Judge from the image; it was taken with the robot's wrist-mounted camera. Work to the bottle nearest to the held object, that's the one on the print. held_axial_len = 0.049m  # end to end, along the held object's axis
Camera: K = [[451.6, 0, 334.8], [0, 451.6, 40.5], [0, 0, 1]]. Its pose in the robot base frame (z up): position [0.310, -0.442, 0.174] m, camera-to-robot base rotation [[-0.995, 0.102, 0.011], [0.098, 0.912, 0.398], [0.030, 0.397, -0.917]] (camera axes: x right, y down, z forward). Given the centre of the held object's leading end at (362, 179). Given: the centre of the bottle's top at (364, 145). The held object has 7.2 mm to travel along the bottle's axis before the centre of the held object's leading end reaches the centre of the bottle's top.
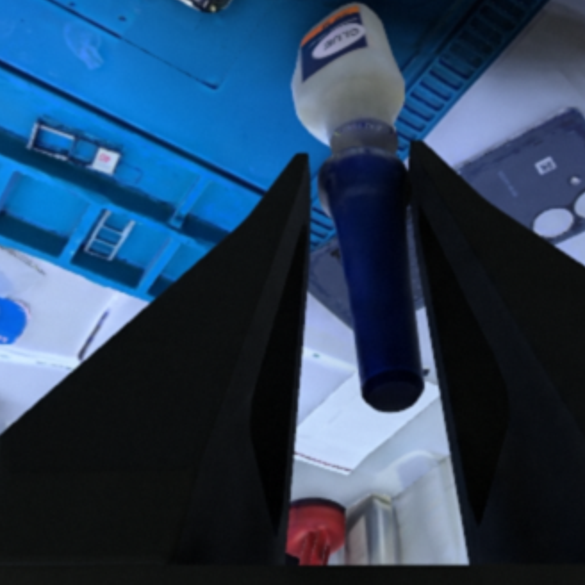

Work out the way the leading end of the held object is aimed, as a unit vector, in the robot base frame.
[0.02, -0.01, -1.00]
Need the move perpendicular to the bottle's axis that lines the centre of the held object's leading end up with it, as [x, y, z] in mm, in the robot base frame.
[-1.3, -4.7, 0.0]
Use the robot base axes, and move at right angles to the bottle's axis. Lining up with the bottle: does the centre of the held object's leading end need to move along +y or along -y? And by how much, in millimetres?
4.7 mm -y
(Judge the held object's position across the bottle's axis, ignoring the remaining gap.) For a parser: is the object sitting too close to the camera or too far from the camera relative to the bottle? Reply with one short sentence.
It is too far from the camera.
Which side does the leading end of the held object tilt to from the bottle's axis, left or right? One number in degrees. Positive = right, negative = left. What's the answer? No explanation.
-1.1
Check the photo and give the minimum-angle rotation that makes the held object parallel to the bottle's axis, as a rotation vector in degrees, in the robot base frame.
[0, 1, 0]
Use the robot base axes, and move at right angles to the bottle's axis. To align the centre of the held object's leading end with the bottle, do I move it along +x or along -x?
-x
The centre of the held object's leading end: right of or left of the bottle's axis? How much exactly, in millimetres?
1.5 mm left
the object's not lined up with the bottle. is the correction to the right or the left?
to the right
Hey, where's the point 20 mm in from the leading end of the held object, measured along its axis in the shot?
(372, 244)
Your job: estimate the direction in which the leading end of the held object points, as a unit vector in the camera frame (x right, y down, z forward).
[-0.05, -0.40, 0.91]
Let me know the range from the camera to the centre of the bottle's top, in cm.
12.0 cm
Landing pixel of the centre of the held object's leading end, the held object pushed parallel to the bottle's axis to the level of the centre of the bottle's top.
(360, 160)
